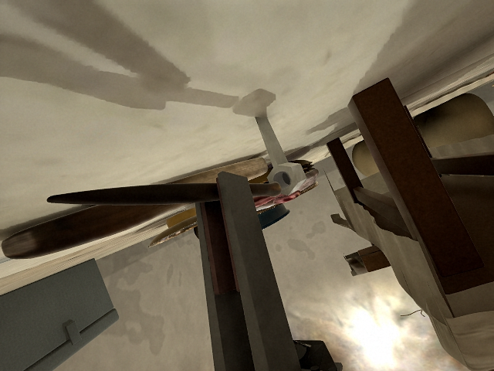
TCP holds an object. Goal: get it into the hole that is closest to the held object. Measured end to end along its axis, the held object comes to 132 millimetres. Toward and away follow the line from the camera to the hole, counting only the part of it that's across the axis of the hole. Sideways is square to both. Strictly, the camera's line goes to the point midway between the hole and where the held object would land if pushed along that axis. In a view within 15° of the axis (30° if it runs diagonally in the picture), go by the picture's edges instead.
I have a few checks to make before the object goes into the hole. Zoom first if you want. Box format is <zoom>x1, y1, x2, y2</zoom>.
<zoom>230, 140, 330, 240</zoom>
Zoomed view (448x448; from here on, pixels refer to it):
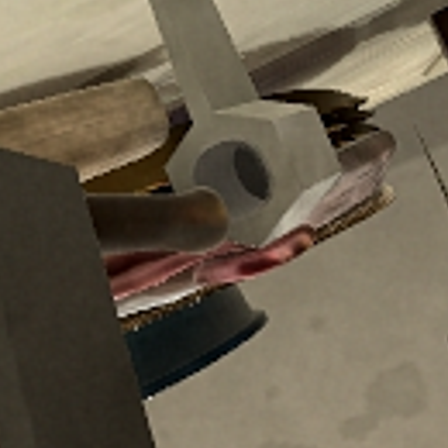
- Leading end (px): (203, 220)
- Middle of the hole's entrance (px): (230, 179)
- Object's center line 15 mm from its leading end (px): (157, 222)
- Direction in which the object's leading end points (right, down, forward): [0.59, -0.01, 0.80]
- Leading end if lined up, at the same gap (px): (213, 186)
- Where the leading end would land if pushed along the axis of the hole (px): (220, 212)
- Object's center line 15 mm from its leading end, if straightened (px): (164, 239)

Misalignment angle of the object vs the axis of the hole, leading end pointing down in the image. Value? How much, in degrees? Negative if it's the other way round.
11

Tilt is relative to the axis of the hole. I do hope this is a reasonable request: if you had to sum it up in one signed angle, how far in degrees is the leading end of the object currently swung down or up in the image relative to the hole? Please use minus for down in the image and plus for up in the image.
-11°

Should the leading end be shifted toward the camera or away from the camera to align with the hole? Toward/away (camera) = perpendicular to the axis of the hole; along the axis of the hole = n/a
Toward

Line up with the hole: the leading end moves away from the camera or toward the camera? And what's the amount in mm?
4.4 mm toward
